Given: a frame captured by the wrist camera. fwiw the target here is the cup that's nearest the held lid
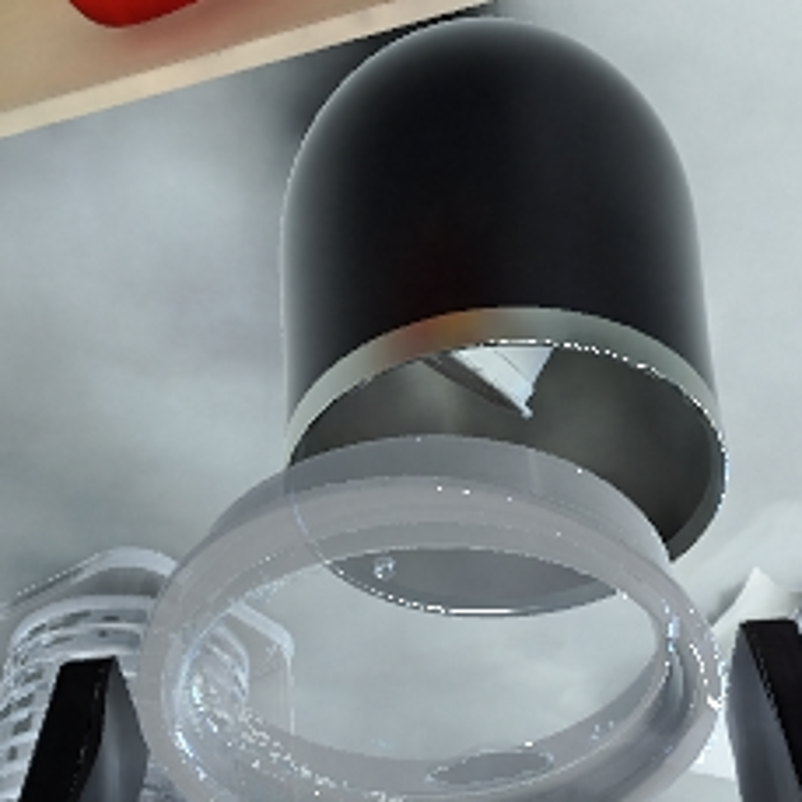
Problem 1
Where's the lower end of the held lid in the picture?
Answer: (434, 620)
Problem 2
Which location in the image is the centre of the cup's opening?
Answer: (505, 498)
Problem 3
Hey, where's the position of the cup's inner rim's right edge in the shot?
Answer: (718, 488)
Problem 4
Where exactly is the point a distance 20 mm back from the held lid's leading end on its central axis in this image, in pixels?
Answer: (436, 737)
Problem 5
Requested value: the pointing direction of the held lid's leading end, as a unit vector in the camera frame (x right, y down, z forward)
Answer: [-0.04, -0.64, 0.77]
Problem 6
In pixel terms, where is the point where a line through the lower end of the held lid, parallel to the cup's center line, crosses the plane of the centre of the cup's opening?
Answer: (431, 438)
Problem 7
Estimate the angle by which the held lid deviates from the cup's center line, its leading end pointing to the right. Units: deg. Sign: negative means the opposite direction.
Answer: -0.6
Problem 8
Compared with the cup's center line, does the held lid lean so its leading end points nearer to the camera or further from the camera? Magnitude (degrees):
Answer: further, 8.3 degrees
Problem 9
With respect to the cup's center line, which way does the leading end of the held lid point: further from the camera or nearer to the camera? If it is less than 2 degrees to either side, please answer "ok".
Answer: further
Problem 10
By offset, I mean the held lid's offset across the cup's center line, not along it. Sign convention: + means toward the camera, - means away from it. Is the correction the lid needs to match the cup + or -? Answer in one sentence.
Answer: The correction is -.
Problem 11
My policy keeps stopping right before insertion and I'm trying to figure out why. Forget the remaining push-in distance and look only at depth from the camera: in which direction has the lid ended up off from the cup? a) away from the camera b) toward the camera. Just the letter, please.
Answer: b
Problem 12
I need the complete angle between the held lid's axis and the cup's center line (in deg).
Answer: 8.3 degrees
